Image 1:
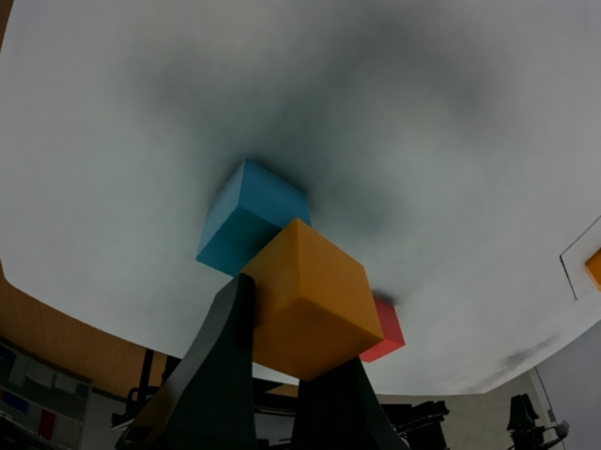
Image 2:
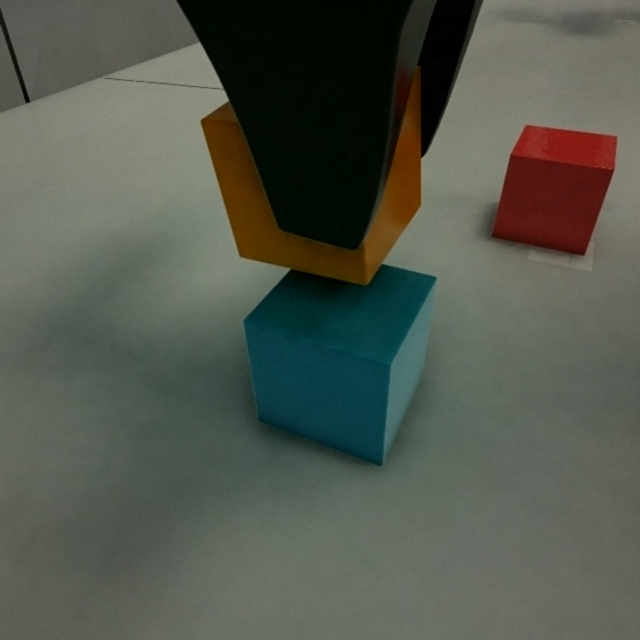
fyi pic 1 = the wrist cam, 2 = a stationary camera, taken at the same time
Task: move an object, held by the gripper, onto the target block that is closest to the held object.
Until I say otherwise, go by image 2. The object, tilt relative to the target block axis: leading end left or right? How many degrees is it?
6.4° right

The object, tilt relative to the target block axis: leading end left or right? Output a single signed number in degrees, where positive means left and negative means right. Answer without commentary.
-6.4

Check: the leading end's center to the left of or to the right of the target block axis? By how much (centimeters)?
0.36 cm left

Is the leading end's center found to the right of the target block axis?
no

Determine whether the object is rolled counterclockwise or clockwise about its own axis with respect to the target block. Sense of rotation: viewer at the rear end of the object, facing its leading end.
clockwise

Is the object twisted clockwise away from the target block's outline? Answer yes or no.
Yes

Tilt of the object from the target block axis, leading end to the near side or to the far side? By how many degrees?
4.1° to the far side

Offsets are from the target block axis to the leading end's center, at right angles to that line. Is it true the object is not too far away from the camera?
No

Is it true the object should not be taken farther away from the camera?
Yes

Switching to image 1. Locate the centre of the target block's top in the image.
[253, 255]

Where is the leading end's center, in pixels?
[300, 270]

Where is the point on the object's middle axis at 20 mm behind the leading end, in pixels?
[302, 305]

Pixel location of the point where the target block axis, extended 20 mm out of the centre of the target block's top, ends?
[251, 291]

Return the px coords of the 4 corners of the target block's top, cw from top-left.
[238, 204], [316, 247], [264, 291], [193, 261]

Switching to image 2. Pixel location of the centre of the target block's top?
[344, 296]

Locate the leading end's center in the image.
[332, 231]

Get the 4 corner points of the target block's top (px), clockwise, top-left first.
[310, 245], [438, 274], [391, 364], [240, 320]

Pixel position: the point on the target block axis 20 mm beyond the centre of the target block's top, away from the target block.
[345, 230]

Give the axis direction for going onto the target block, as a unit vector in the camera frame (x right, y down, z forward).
[0.02, 0.78, 0.62]

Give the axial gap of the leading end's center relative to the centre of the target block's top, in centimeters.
0.84

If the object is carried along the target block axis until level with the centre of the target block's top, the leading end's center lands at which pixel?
[332, 256]

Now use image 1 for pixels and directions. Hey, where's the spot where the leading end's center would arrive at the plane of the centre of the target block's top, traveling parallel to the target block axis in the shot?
[298, 256]
